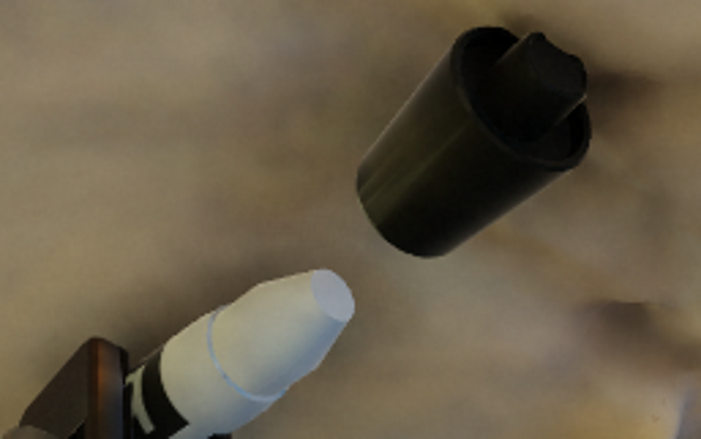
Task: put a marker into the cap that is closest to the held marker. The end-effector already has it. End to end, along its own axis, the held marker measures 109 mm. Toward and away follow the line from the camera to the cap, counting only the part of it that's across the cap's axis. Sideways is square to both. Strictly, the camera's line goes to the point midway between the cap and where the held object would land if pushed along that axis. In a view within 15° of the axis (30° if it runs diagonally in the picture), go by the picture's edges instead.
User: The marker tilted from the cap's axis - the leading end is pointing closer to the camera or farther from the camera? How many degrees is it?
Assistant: 10 degrees farther
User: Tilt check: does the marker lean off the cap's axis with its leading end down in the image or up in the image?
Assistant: down
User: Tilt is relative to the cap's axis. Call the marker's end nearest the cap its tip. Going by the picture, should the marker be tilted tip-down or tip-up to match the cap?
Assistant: tip-up
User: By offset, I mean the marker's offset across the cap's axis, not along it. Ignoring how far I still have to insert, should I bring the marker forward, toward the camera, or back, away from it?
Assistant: I should bring it forward.
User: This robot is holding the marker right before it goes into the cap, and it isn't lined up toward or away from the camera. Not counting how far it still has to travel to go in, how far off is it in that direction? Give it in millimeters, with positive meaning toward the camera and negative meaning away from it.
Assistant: -2 mm
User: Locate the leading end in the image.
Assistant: x=332, y=294
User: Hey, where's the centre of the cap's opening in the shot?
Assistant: x=408, y=203
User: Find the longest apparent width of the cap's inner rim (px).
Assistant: 119
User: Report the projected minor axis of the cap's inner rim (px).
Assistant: 78
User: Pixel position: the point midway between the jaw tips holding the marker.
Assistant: x=127, y=412
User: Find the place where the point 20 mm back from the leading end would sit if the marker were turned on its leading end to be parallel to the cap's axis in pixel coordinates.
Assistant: x=263, y=357
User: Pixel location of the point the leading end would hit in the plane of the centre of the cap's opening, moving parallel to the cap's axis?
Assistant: x=428, y=207
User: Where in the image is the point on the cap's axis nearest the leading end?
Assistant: x=313, y=292
